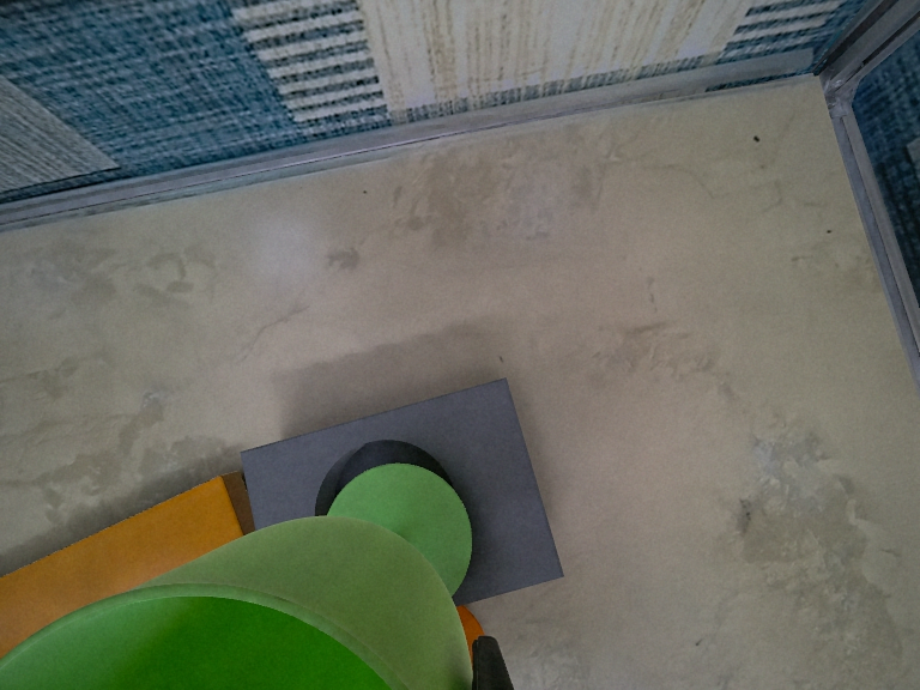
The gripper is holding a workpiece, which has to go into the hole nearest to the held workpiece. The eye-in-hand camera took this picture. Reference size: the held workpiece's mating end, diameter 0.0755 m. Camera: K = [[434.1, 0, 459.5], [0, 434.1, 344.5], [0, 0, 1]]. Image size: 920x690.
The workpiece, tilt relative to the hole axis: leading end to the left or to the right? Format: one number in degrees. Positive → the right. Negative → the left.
0
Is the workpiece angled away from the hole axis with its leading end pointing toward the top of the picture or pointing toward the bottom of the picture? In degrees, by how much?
Down, 1°
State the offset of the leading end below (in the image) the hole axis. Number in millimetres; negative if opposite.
+9.8
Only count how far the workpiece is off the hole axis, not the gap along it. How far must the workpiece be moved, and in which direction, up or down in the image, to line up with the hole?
9.8 mm up
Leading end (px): (397, 540)
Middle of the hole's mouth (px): (386, 513)
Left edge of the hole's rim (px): (314, 512)
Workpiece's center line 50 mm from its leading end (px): (374, 578)
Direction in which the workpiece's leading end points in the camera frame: [0.03, 0.15, 0.99]
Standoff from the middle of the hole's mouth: 12.5 mm
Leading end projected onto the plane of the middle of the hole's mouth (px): (401, 532)
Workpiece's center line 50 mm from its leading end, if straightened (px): (374, 580)
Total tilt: 1°
